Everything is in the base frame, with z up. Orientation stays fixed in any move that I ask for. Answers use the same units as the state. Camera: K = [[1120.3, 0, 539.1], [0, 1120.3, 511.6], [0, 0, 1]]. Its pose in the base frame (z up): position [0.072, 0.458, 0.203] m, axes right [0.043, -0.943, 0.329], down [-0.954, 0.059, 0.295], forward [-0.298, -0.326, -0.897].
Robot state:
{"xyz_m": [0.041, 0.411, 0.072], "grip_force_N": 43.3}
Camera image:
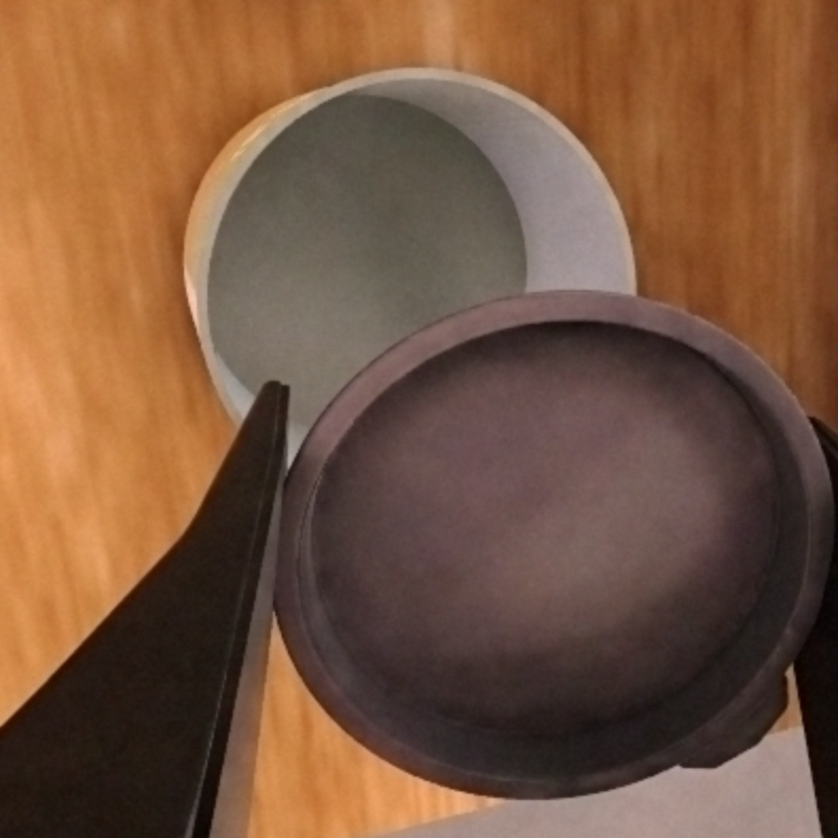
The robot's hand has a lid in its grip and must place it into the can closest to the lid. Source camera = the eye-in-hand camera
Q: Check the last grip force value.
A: 43.3 N
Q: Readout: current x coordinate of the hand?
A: 0.041 m
